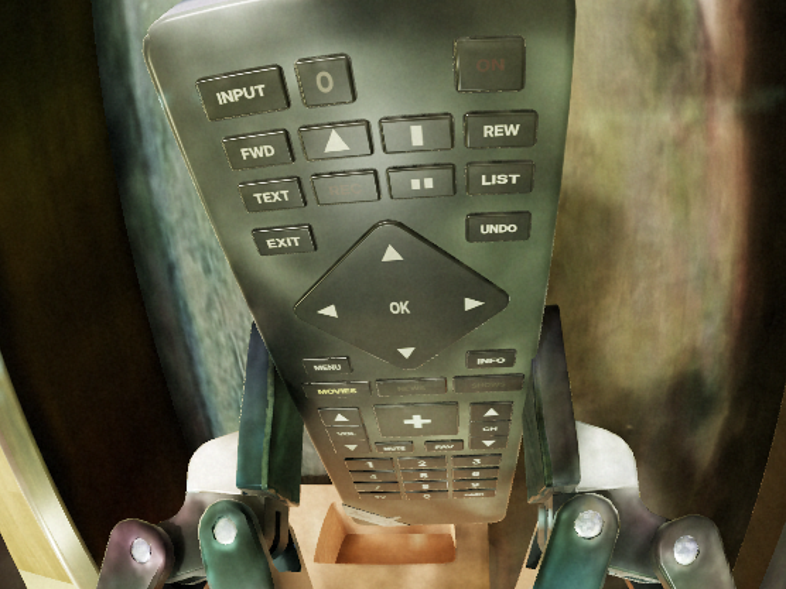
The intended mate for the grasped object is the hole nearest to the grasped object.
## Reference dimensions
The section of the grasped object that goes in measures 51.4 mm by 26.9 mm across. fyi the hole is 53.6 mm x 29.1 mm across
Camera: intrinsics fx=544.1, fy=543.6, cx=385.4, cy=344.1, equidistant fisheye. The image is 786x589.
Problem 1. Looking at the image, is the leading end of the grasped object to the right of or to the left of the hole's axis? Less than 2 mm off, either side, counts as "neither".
Right
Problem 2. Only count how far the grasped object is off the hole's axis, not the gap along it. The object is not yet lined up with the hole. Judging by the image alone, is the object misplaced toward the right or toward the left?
Toward the right
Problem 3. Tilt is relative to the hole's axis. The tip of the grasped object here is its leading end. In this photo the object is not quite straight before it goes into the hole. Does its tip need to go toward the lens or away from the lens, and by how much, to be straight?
Toward the lens, 13°
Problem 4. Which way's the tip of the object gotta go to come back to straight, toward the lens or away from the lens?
Toward
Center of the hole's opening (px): (386, 531)
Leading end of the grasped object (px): (428, 490)
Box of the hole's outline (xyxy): [315, 499, 455, 564]
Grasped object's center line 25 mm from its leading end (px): (424, 460)
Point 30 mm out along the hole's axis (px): (373, 487)
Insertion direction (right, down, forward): [0.15, 0.76, 0.63]
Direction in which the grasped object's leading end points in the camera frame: [0.12, 0.61, 0.78]
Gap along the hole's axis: 23.8 mm
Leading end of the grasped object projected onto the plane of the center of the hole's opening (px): (433, 525)
